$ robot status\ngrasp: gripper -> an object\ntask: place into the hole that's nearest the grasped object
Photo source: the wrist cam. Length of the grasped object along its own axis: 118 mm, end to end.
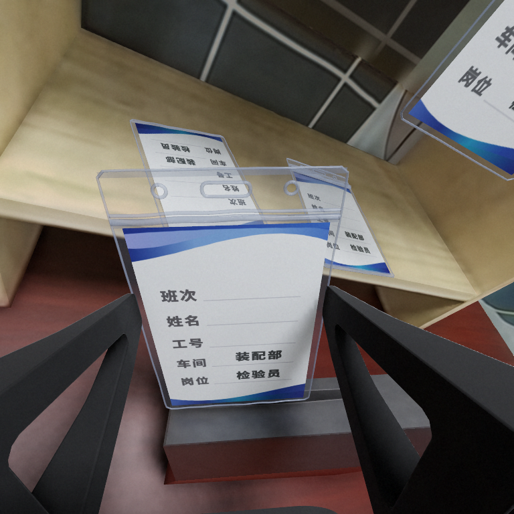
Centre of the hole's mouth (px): [284, 397]
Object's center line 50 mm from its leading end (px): [234, 335]
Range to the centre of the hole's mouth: 16.9 cm
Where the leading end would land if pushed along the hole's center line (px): [238, 406]
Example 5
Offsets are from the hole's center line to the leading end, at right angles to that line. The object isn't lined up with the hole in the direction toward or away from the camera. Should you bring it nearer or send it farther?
Farther
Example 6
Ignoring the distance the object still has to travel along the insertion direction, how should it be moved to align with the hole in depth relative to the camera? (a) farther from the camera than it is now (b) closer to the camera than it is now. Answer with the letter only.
a
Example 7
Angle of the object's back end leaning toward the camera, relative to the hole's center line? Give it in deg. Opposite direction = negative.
-1
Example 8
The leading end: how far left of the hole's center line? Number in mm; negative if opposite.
22.9
